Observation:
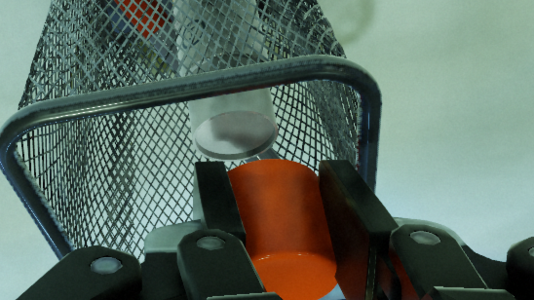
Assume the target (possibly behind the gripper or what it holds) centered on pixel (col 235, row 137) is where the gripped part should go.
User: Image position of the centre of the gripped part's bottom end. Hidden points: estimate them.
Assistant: (265, 190)
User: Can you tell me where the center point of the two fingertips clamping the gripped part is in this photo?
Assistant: (269, 200)
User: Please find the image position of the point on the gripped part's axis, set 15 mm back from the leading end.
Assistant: (274, 244)
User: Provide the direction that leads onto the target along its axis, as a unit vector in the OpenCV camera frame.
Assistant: [-0.06, -0.74, 0.67]
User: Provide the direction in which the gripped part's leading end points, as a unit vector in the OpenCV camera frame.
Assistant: [-0.04, -0.72, 0.70]
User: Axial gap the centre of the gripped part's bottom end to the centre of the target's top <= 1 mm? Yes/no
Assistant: no
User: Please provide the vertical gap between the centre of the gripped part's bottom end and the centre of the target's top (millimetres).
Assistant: 19.9
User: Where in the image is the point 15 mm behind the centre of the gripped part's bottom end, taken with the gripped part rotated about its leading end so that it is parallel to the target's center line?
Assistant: (275, 245)
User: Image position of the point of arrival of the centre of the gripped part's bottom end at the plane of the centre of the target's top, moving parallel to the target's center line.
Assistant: (253, 127)
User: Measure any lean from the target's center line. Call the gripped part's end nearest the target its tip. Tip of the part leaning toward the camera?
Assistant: No
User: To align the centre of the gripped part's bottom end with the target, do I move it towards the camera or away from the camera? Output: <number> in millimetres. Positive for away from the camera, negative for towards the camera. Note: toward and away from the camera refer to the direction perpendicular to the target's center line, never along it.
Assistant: +3.2
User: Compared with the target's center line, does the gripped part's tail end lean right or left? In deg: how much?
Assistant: 1 degree left
